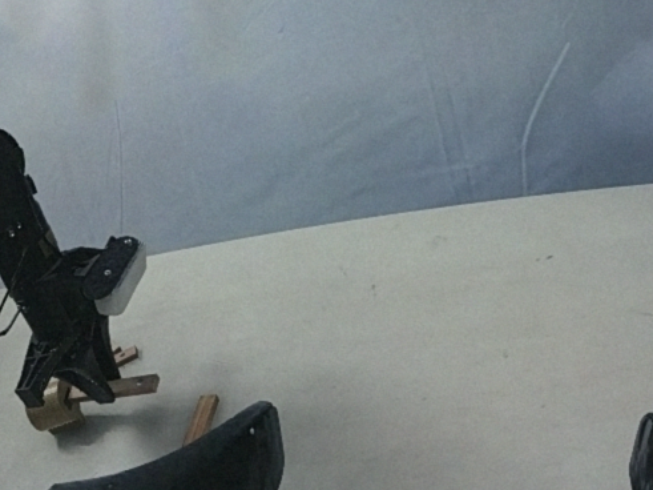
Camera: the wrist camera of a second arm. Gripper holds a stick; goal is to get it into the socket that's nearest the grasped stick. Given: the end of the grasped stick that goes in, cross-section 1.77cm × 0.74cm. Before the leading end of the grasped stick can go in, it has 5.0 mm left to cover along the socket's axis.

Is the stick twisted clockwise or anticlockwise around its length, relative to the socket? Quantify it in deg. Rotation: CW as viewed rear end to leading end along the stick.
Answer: Hard to tell from this view: probably between 7.0 degrees clockwise and 27.0 degrees anticlockwise. I'd look again from closer, or from another side.

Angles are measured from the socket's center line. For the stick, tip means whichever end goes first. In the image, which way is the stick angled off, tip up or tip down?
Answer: Tip up

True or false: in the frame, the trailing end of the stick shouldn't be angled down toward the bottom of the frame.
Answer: True

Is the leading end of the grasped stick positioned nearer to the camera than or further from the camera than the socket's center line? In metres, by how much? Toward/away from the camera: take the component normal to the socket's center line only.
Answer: Can't tell exactly from this view: probably between 0.0020 m nearer and 0.0100 m further. A closer look or another angle would help.

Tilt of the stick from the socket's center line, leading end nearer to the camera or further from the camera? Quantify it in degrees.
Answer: further, 11.2 degrees

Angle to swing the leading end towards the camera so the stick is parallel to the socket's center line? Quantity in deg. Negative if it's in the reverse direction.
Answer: +11.2

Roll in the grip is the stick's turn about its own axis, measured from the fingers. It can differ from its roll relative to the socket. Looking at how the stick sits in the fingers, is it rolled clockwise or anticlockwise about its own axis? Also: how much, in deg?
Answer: Hard to tell from this view: somewhere between 17.0 degrees clockwise and 17.0 degrees anticlockwise. I'd look again from closer, or from another side.

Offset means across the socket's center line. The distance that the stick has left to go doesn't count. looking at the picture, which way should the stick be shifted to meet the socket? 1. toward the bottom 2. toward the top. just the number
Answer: 1

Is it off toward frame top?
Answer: Yes
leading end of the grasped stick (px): (72, 394)
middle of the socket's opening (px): (69, 399)
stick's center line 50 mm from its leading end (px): (107, 389)
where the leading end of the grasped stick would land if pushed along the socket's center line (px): (68, 395)
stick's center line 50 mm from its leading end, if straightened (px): (110, 380)
